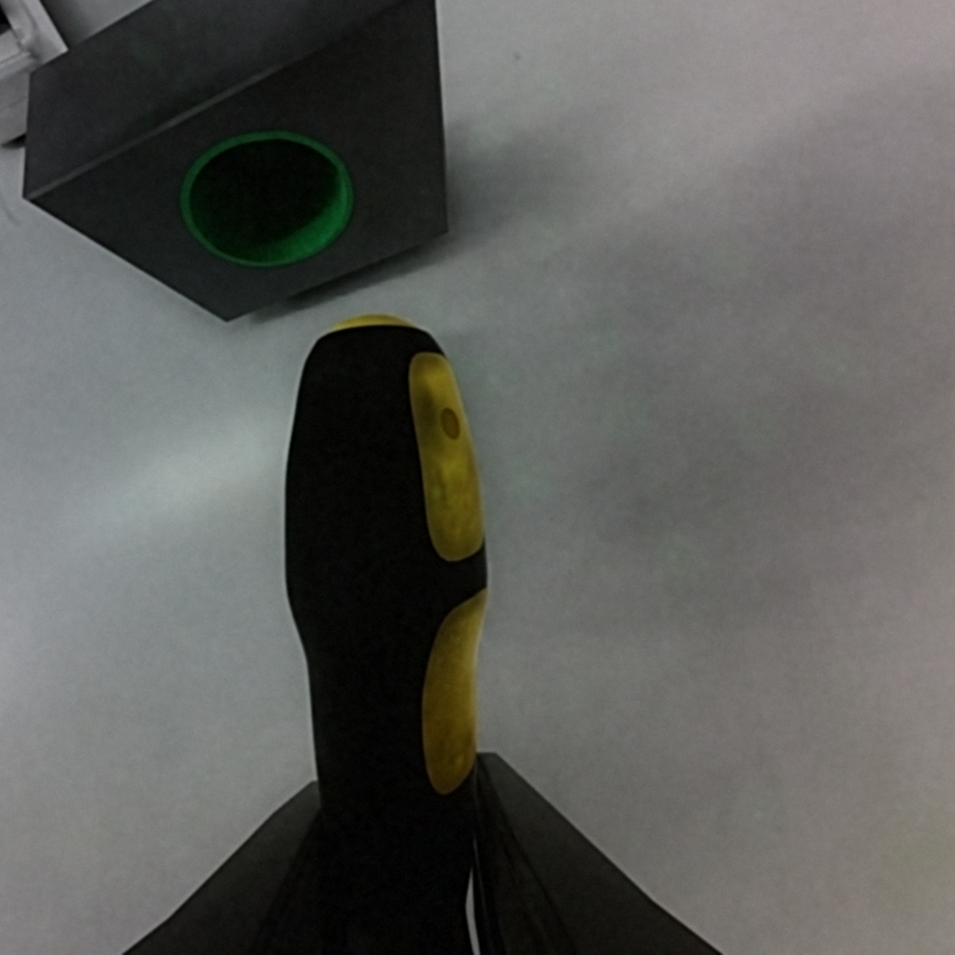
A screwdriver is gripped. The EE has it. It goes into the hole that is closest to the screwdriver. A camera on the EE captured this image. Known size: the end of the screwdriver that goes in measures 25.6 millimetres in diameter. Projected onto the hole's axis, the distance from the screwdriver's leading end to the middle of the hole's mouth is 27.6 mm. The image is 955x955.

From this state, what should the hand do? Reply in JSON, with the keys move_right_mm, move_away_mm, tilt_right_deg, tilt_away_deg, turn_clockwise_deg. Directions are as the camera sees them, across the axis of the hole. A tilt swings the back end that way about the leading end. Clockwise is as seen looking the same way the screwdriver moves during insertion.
{"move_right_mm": -10.8, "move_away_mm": 4.2, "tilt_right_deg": 13, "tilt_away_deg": -11, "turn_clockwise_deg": 0}
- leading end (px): (372, 318)
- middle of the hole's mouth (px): (273, 212)
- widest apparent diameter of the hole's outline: 158 px
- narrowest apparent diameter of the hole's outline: 122 px
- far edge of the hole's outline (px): (291, 259)
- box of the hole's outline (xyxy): [188, 139, 346, 262]
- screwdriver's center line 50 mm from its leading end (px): (393, 707)
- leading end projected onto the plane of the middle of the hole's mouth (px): (328, 178)
